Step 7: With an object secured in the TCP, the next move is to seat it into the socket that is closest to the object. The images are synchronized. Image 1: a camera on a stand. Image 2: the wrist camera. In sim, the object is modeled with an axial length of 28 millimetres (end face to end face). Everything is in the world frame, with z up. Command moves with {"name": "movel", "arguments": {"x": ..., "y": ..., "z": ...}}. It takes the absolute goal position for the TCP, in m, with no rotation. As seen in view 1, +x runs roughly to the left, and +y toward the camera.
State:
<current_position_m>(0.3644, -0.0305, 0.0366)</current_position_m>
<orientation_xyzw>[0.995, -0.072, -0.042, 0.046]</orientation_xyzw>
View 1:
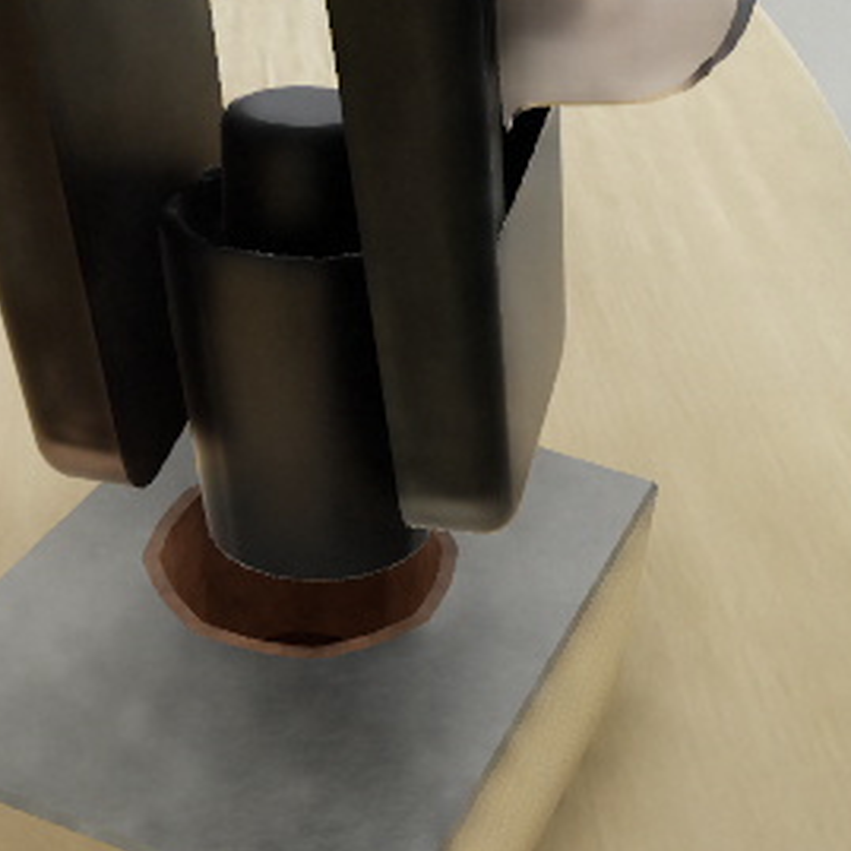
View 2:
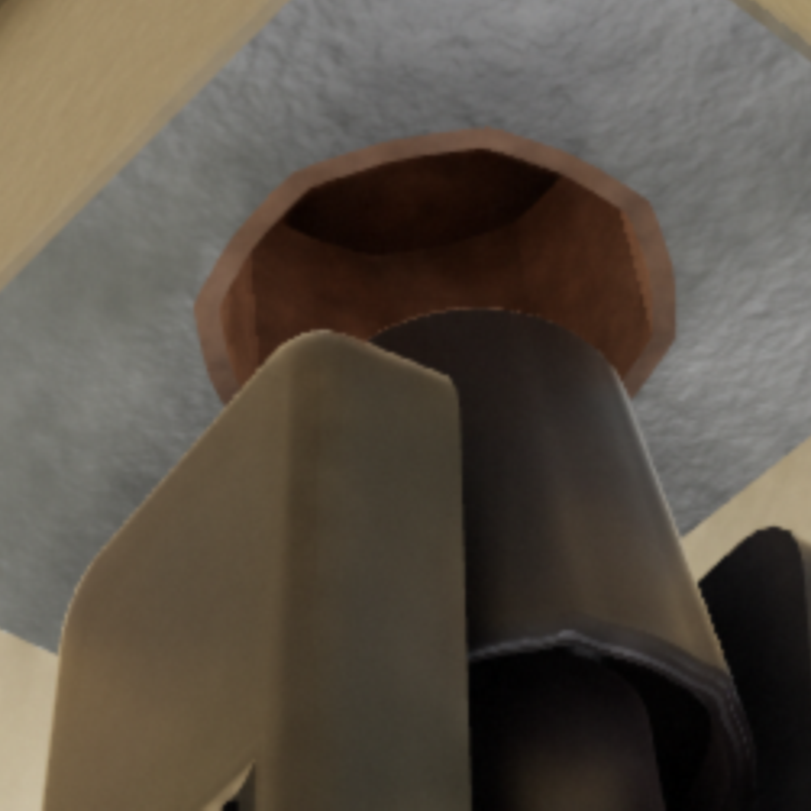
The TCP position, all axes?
(0.3644, -0.0305, 0.0366)
